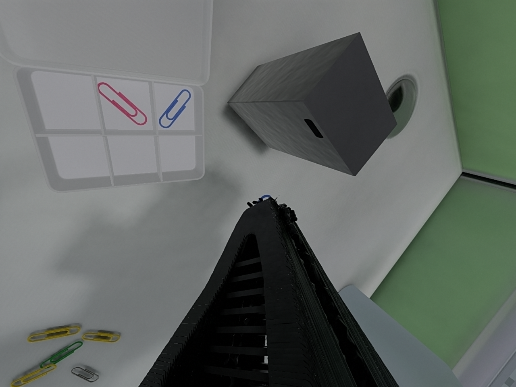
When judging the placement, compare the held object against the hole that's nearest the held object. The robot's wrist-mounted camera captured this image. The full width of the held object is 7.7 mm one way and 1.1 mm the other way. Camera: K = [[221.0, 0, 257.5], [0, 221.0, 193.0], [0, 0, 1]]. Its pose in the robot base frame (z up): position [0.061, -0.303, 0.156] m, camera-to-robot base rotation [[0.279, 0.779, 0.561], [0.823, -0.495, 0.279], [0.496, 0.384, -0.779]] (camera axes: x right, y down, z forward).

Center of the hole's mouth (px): (313, 128)
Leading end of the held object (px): (270, 195)
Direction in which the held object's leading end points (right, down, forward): [0.57, -0.82, -0.05]
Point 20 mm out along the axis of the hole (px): (284, 164)
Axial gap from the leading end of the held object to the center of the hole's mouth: 34 mm
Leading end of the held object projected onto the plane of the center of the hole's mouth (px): (320, 134)
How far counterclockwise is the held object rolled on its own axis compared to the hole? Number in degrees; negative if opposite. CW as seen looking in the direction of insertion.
-10
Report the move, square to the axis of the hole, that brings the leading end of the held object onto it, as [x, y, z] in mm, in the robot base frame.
[-2.5, -1.1, -2.2]
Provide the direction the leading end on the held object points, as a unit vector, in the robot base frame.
[-0.50, 0.86, 0.01]
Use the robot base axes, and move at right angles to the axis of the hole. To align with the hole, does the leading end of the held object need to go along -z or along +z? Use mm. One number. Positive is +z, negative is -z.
-2
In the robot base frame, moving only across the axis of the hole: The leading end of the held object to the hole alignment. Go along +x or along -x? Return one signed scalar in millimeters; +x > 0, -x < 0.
-2
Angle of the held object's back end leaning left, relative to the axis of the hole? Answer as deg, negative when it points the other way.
-4
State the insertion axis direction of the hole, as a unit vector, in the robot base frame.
[-0.41, 0.91, 0.00]
